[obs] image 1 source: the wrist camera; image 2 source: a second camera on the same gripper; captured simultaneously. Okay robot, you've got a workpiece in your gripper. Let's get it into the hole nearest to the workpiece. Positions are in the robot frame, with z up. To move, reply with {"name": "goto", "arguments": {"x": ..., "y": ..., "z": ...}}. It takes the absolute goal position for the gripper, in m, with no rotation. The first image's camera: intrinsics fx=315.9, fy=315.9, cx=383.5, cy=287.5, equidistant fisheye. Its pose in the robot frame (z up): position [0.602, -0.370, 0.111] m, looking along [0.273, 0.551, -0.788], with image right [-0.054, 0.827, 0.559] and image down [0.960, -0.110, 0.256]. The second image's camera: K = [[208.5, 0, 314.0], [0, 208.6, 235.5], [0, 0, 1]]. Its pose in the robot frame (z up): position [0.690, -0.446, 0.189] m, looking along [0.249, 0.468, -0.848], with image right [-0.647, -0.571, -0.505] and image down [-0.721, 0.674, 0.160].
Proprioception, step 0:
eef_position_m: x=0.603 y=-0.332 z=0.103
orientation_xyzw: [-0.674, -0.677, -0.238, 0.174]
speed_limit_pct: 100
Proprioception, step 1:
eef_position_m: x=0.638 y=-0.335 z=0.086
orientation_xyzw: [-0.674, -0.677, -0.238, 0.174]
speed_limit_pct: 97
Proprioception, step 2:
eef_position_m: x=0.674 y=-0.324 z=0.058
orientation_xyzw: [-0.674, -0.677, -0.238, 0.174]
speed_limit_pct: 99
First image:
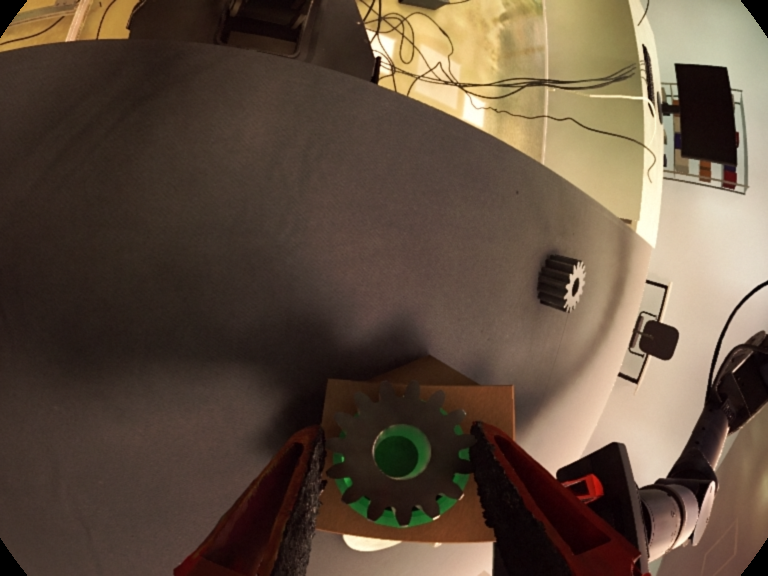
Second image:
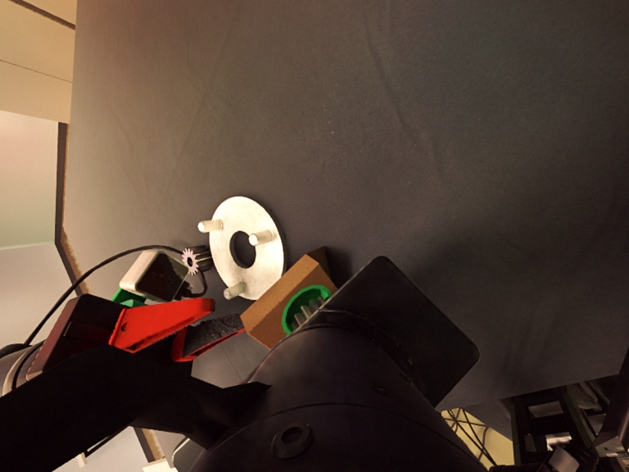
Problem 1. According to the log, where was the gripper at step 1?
x=0.638 y=-0.335 z=0.086
